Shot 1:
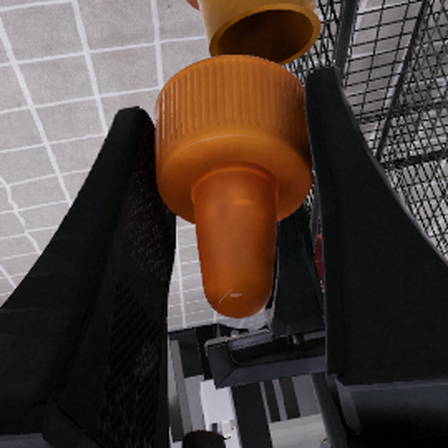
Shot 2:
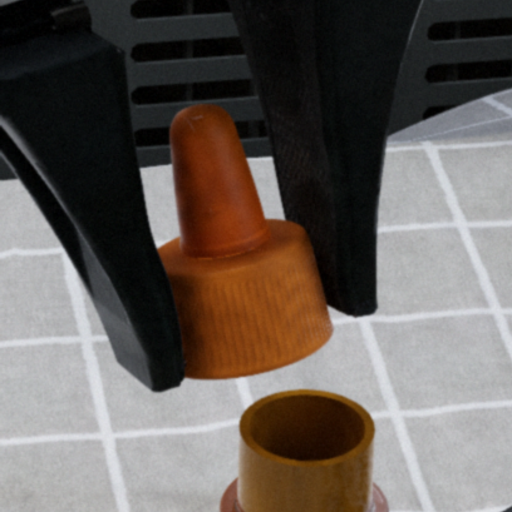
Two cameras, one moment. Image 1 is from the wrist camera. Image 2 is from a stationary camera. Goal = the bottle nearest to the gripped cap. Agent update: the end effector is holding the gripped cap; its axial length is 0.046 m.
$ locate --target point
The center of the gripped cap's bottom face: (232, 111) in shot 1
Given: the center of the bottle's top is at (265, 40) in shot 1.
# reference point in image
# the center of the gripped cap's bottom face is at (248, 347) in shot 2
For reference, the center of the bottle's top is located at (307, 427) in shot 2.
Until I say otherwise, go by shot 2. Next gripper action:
Swing the gripped cap's back end 12° right and 13° closer to the camera, pivoting on its leading end. Move the gripped cap 1.12 cm right. Then guide it straight on.
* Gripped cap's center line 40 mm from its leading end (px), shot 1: (238, 279)
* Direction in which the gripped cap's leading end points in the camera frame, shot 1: [0.00, -0.73, 0.69]
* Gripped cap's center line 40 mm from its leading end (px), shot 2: (204, 138)
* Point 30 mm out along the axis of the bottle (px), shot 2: (312, 290)
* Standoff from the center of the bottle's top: 1.75 cm
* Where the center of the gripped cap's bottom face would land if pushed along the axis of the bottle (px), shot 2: (246, 426)
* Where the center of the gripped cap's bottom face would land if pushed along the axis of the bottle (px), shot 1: (216, 42)
